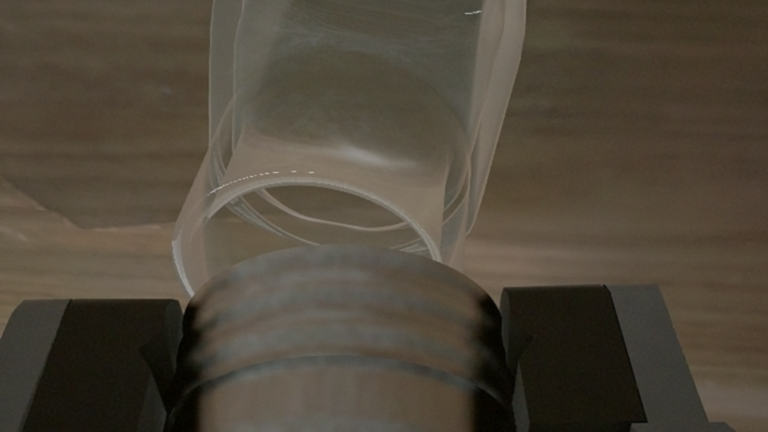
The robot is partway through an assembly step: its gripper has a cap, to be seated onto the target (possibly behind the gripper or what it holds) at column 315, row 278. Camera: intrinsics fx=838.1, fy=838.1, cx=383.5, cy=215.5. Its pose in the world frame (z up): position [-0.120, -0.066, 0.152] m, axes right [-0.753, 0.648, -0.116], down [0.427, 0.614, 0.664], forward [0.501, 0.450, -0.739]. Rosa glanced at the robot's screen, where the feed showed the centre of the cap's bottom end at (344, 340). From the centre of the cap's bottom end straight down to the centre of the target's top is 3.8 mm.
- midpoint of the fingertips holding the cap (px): (343, 322)
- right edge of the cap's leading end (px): (497, 353)
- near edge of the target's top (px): (336, 166)
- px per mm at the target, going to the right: 9.8
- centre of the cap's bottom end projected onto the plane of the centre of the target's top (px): (349, 312)
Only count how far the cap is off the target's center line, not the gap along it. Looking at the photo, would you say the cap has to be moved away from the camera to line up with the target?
No
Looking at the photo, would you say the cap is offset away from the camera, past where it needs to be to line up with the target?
Yes
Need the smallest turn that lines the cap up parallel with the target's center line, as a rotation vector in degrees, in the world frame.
[11, 0, 0]
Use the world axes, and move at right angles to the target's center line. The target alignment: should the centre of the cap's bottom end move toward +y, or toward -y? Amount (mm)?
-y, 6 mm
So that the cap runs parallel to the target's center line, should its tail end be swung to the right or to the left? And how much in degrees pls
left, 8°
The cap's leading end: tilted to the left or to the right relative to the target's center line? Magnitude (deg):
left, 8°
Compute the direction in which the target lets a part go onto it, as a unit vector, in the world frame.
[0.00, 0.00, -1.00]
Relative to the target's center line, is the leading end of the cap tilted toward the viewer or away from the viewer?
toward
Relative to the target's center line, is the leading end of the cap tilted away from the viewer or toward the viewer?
toward
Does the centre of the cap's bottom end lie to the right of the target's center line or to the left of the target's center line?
right
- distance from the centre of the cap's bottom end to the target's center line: 6 mm
